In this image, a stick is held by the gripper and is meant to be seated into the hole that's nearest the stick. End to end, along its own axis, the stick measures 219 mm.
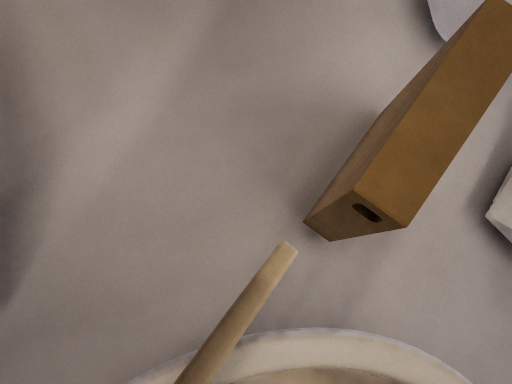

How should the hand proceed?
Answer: Swing the stick's rear end 8° away from the camera, pivoting on its leading end. Shift the stick 8.2 mm right and 16.0 mm away from the camera. Then slide it straight in.
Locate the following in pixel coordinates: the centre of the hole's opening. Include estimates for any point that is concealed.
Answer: (366, 213)
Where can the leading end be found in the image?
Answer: (288, 247)
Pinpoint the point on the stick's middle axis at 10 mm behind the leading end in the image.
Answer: (254, 294)
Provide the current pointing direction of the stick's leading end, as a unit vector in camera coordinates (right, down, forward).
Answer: [0.59, -0.76, 0.28]
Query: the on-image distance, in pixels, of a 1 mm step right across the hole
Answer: 4.8
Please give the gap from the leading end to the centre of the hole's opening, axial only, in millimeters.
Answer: 17.0 mm
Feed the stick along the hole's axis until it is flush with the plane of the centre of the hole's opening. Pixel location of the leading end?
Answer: (343, 170)
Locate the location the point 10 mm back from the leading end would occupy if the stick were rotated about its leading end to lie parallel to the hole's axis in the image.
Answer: (254, 294)
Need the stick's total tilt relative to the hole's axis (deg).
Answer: 8°
